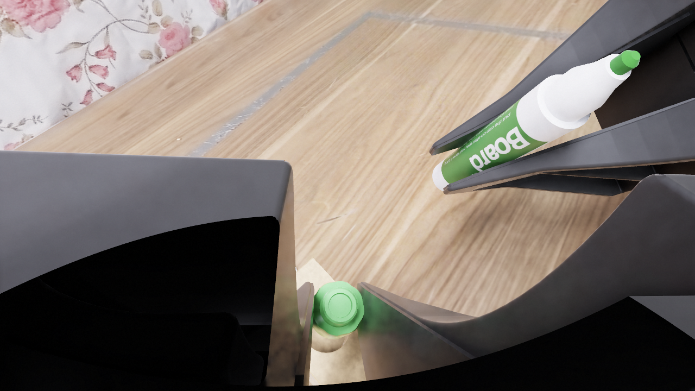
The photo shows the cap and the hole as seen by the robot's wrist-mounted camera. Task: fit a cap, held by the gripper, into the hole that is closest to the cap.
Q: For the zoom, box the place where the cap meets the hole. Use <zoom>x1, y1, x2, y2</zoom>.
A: <zoom>280, 250, 390, 360</zoom>
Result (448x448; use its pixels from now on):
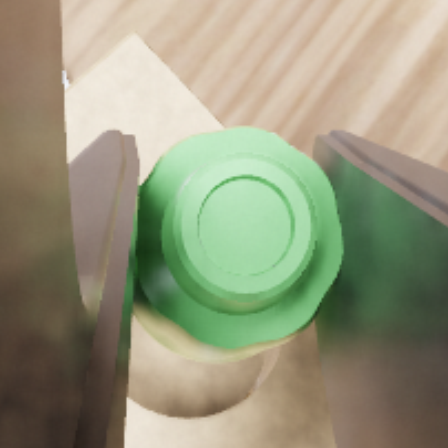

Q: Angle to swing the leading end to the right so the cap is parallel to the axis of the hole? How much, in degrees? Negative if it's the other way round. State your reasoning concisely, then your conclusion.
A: Leading end at (216, 259)
20 mm back along its center line: (237, 235)
If it were straight, that would be at (243, 212)
The difference has a component of 5.8 px to the left
At about 12.87 px/mm, that's 5.8 / 12.87 = 0.5 mm
Its rear end leans asin(0.5 / 20) = 1° that way, so its leading end points to the right
Answer: -1

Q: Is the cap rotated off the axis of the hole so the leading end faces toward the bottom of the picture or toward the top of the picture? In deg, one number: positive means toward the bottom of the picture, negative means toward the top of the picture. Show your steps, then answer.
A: Leading end at (216, 259)
20 mm back along its center line: (237, 235)
If it were straight, that would be at (243, 212)
The difference has a component of 23.5 px toward the bottom of the picture
At about 13.18 px/mm, that's 23.5 / 13.18 = 1.8 mm
Its rear end leans asin(1.8 / 20) = 5° that way, so its leading end points toward the top of the picture
Answer: -5

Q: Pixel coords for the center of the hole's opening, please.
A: (189, 312)

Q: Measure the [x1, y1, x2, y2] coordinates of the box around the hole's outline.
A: [89, 212, 286, 418]

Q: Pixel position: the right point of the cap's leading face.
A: (313, 261)

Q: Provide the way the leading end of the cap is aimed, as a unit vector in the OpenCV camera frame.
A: [-0.11, 0.39, 0.92]

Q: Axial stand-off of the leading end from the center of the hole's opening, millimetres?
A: Hard to tell when looking along the axis: roughly 17 to 36 mm. A look from the side would settle it.

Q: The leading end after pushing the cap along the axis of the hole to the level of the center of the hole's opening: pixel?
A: (186, 312)
